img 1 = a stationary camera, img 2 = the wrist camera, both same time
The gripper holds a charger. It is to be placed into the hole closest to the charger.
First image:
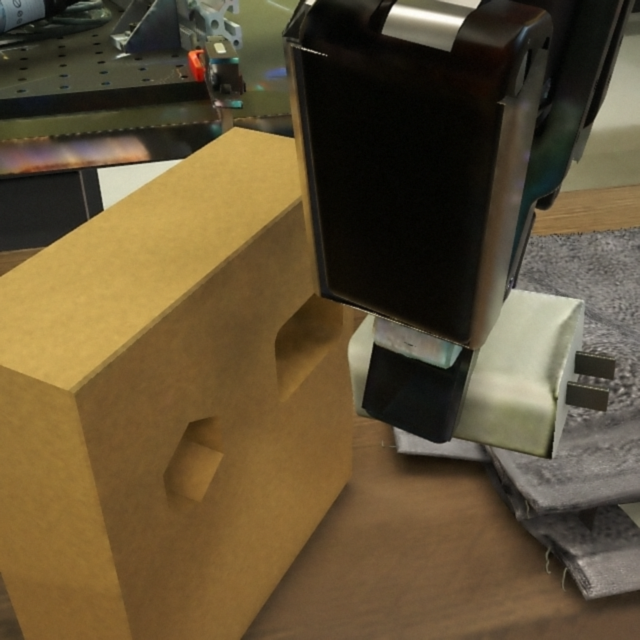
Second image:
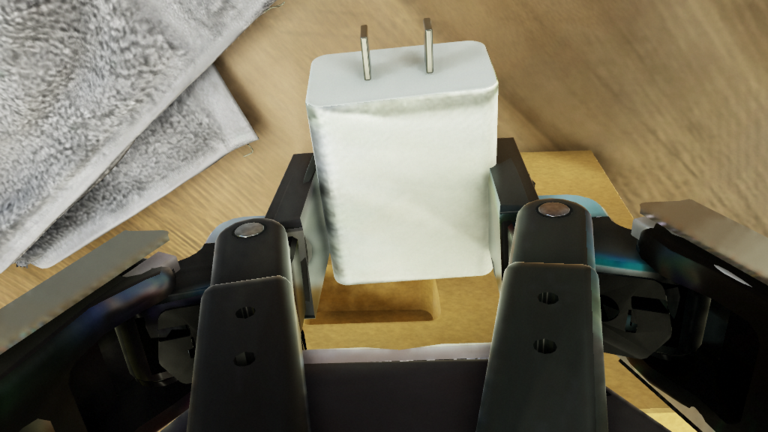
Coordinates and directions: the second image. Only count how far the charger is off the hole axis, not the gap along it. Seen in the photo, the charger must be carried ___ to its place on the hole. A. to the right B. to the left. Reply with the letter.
B

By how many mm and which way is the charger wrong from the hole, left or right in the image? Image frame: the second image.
11.6 mm right

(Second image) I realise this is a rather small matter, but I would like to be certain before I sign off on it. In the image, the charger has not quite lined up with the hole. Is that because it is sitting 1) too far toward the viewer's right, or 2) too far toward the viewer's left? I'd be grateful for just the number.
1

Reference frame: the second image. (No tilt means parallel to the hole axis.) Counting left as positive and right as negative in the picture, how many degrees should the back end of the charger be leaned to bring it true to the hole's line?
-4°

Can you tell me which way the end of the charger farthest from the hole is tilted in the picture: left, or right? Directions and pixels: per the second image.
Left

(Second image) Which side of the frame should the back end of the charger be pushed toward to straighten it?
Right

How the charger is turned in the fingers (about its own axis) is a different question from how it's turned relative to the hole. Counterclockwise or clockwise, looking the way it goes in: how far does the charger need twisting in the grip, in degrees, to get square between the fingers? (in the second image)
clockwise, 2 degrees

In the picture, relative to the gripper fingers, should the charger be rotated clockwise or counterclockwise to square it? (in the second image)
It should be rotated clockwise.

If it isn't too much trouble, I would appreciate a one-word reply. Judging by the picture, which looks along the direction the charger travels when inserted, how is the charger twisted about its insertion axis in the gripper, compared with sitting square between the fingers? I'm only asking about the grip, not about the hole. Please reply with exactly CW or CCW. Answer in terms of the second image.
CCW

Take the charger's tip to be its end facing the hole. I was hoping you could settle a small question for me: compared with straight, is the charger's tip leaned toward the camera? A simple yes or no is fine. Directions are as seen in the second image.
No

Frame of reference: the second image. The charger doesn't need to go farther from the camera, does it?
Yes, it does.

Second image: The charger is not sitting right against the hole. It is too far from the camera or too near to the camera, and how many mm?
Too near to the camera, by 13.4 mm.

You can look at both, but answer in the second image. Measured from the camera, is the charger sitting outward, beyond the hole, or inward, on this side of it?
Inward
